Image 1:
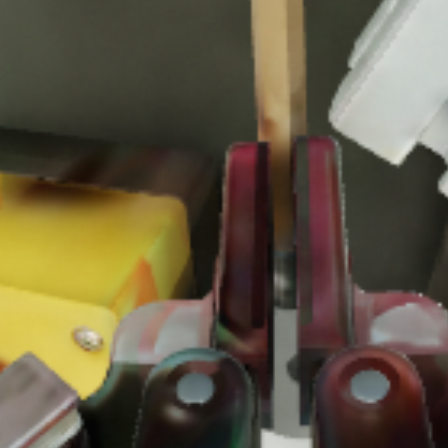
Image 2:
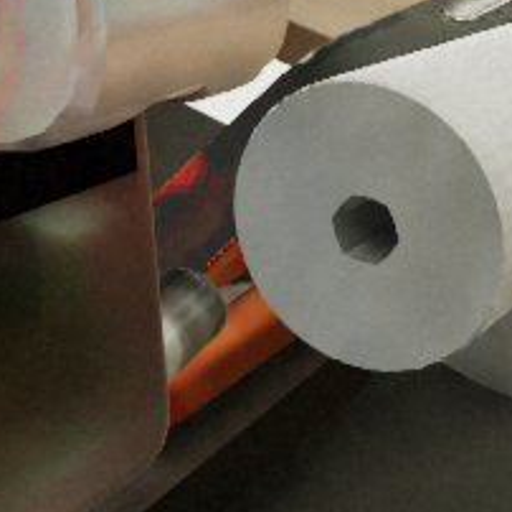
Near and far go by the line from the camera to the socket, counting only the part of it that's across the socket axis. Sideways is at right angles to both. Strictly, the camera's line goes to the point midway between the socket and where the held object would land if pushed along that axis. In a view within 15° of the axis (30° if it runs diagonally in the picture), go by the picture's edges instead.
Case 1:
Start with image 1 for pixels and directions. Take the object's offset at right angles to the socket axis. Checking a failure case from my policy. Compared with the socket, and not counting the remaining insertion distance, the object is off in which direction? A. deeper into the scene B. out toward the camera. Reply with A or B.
B

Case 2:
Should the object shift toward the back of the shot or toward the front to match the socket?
Toward the back

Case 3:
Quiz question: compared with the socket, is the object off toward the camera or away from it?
Toward it

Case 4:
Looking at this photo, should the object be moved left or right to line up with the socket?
It should be moved right.

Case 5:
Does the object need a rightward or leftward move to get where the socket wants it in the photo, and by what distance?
Rightward, 3 mm

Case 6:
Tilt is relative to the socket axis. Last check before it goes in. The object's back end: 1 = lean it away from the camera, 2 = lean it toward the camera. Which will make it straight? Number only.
2

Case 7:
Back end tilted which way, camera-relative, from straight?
Away from the camera.

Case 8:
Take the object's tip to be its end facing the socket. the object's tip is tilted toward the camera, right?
yes
